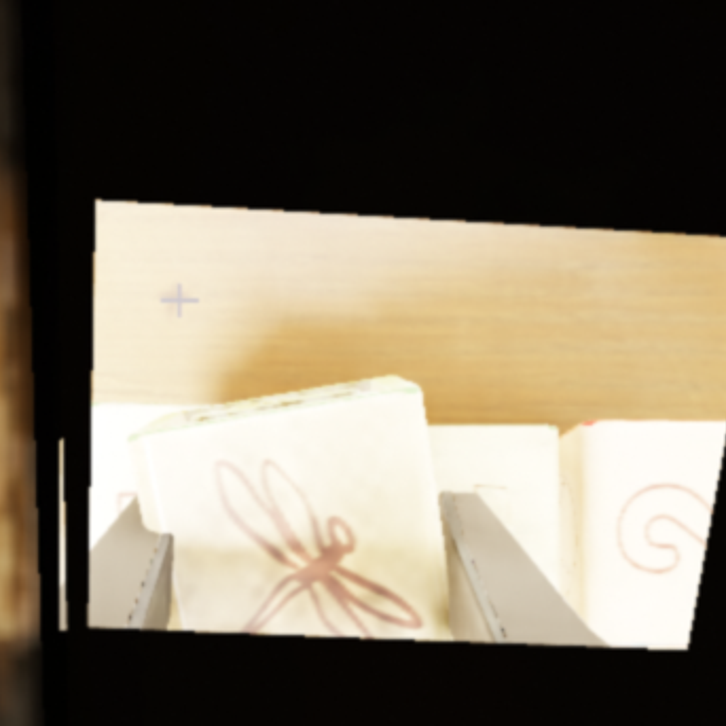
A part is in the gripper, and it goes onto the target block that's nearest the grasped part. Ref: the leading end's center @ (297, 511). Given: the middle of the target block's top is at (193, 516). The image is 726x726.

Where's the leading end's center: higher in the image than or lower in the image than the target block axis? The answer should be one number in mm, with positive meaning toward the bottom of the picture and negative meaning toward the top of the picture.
0
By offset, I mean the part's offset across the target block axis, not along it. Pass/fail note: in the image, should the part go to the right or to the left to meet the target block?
To the left
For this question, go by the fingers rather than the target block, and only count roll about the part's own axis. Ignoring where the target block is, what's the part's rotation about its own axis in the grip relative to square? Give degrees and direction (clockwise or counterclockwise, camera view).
12.0° counterclockwise
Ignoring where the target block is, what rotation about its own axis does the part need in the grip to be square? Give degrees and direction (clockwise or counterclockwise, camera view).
12.0° clockwise
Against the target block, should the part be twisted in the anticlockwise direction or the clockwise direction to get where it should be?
clockwise
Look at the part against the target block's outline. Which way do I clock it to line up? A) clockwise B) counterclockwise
A
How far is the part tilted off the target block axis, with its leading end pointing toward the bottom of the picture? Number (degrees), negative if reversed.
-14.2
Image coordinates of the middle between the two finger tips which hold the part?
(308, 525)
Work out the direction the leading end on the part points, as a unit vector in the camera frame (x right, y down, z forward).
[-0.01, -0.20, 0.98]
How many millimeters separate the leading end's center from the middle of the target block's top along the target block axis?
Can't tell exactly from nearly end-on: probably 2 to 18 mm. A look from the side would settle it.
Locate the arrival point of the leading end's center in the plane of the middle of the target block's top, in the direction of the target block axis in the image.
(297, 515)
